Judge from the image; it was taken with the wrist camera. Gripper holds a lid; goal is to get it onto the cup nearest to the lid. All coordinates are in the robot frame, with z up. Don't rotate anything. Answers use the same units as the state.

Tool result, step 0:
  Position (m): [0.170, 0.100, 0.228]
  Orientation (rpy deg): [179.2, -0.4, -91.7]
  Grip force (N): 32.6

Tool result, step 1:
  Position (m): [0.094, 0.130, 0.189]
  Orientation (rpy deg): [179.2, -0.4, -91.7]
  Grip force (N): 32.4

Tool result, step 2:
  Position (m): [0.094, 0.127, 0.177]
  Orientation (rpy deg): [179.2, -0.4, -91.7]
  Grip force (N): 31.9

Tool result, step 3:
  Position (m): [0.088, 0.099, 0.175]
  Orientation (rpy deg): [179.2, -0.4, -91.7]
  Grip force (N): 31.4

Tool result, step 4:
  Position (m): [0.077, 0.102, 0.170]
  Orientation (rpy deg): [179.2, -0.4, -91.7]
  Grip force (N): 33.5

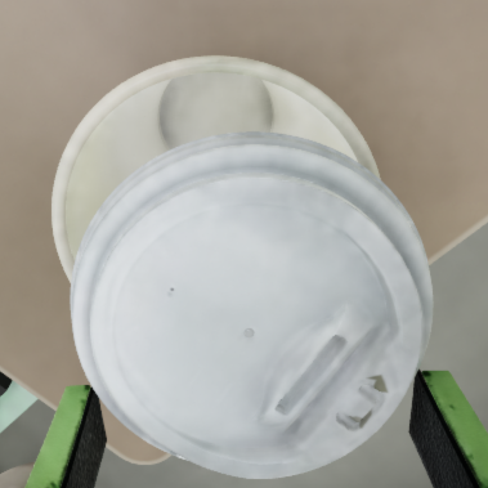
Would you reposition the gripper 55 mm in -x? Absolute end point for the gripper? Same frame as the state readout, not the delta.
[0.022, 0.102, 0.170]
